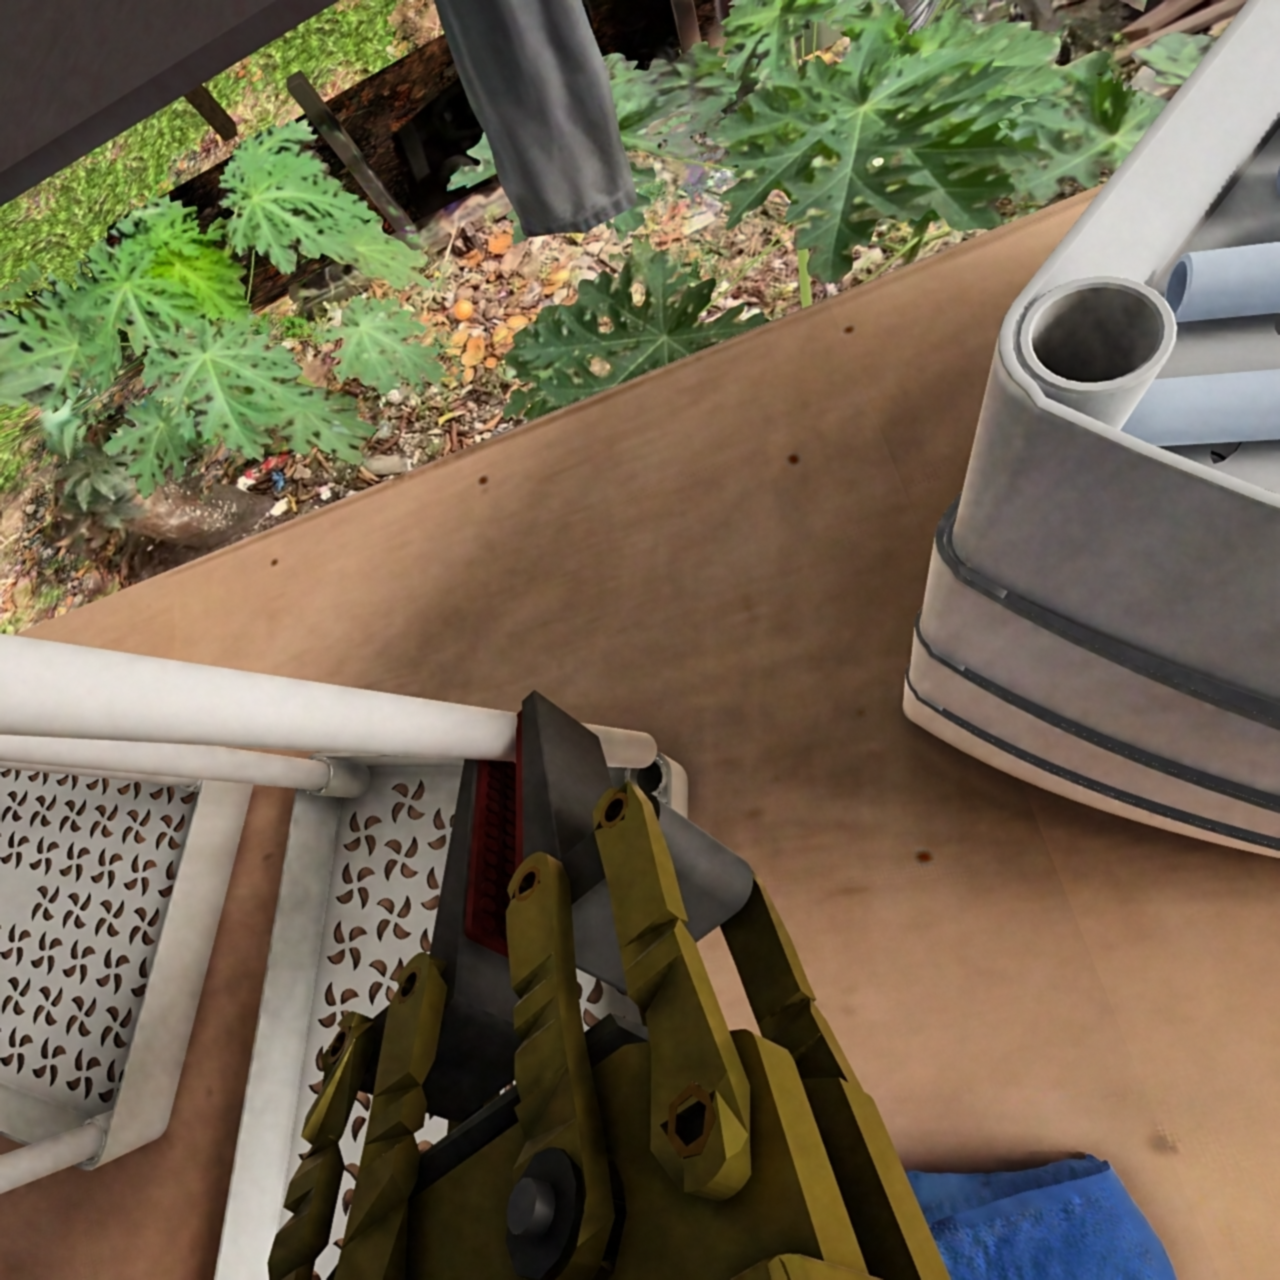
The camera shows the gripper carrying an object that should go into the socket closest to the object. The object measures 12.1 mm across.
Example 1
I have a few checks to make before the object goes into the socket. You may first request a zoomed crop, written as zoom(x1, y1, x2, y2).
zoom(570, 700, 700, 830)
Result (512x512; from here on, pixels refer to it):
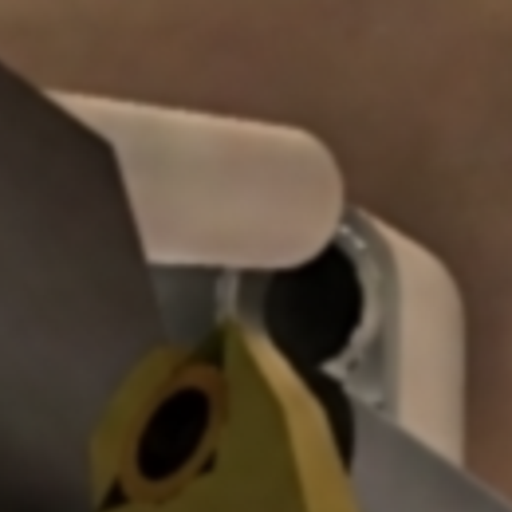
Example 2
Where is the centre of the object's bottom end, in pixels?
x=282, y=197
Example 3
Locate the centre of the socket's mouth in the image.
x=296, y=300
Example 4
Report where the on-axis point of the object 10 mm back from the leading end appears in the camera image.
x=228, y=192
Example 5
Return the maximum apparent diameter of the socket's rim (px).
137
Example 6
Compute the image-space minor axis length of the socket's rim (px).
126
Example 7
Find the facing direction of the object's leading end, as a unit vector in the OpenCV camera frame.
[0.46, 0.19, 0.87]
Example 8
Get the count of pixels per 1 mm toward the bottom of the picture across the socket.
11.0
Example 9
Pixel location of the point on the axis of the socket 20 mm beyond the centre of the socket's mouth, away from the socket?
x=226, y=280
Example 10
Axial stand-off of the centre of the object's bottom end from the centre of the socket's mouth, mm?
13.8 mm
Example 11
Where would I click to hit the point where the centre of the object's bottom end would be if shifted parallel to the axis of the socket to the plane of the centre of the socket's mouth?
x=327, y=215
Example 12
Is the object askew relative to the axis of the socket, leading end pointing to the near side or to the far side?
Near side
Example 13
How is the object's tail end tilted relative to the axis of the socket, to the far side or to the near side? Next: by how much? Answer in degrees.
8 degrees to the far side
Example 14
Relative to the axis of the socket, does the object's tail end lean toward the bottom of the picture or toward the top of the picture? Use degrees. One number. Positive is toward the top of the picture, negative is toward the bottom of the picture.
-7
